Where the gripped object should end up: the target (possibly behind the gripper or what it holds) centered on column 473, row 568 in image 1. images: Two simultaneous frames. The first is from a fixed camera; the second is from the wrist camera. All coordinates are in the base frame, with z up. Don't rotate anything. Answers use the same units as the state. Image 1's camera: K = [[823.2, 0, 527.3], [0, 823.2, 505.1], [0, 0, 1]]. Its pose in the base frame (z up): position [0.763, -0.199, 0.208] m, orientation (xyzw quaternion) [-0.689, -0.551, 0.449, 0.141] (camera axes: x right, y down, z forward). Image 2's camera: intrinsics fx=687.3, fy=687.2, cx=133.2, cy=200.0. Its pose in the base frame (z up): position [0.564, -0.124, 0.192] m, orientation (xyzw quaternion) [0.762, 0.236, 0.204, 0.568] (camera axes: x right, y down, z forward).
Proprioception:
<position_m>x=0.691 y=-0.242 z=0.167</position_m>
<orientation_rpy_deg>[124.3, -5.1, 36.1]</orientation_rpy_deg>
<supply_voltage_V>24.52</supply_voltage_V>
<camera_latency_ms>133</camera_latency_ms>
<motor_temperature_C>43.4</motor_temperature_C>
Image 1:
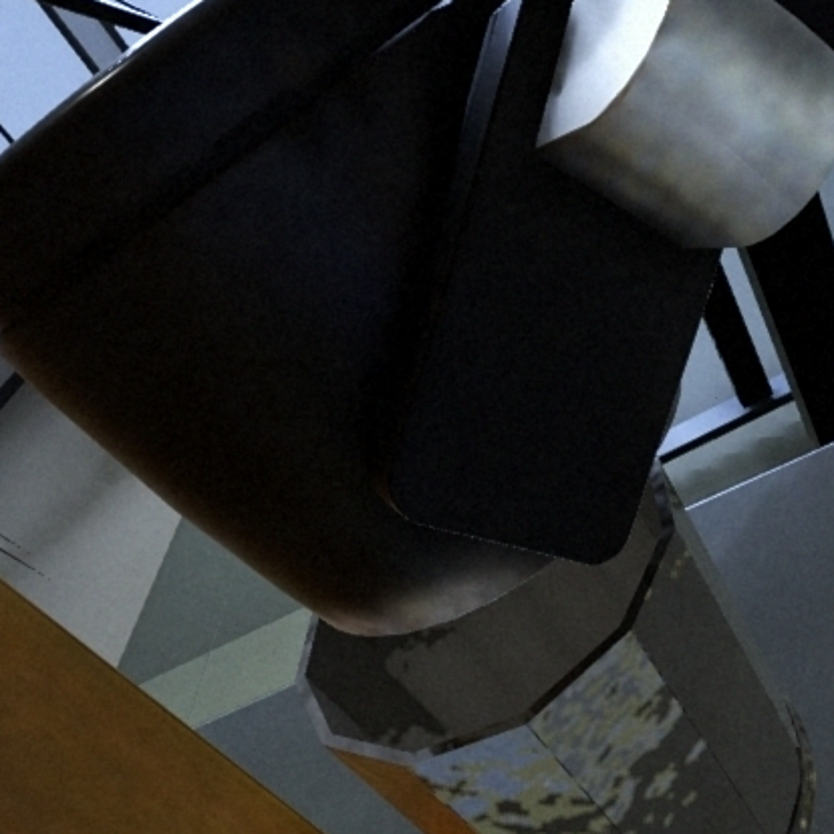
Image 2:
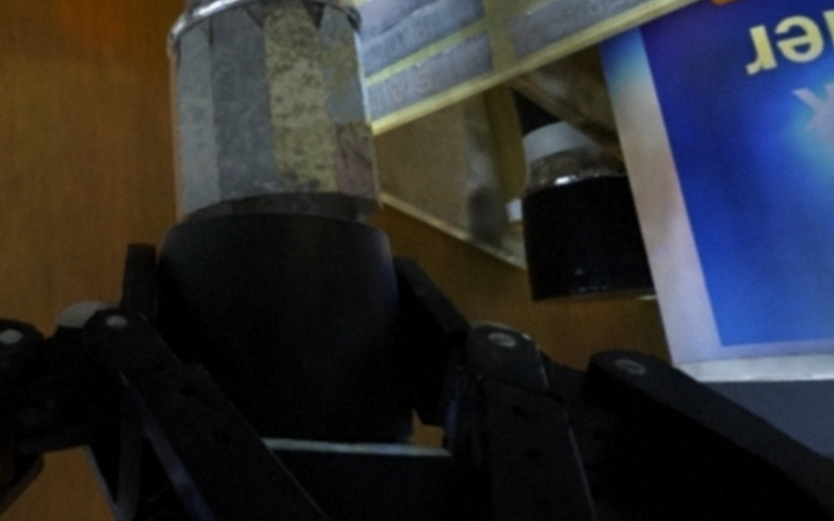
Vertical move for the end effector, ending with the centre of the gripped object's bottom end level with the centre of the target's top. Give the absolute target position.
x=0.691 y=-0.242 z=0.161
